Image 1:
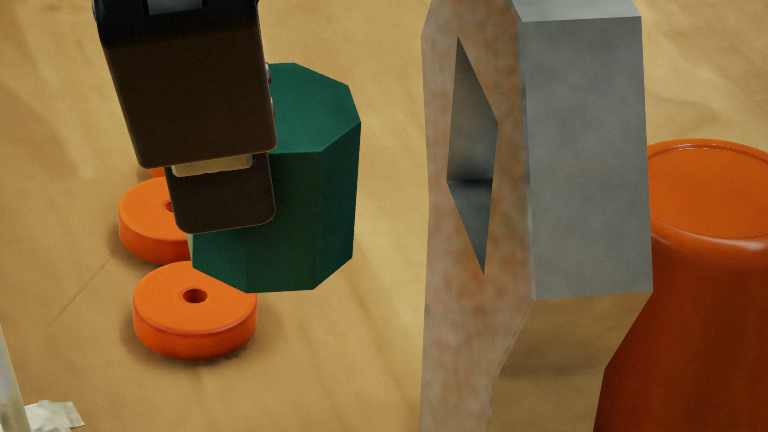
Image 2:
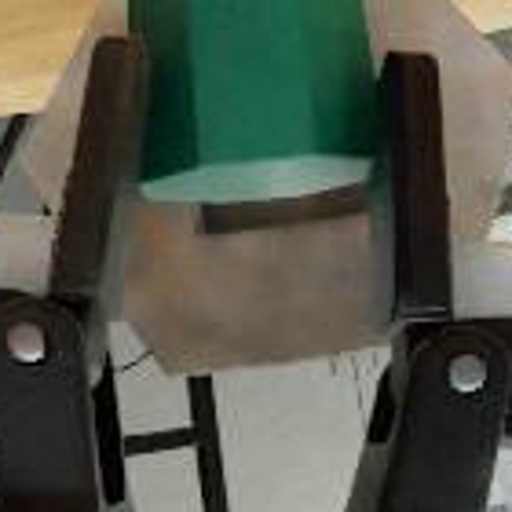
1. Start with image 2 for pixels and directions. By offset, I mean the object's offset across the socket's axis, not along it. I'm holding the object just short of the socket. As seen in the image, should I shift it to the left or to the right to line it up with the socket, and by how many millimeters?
To the right, 4 mm
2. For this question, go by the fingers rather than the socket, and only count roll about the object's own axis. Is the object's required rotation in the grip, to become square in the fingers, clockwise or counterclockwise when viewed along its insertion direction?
Clockwise
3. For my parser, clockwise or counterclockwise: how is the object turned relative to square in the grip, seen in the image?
counterclockwise
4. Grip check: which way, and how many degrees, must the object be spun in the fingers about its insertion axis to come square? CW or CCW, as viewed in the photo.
CW 9°
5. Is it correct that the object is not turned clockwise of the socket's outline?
No
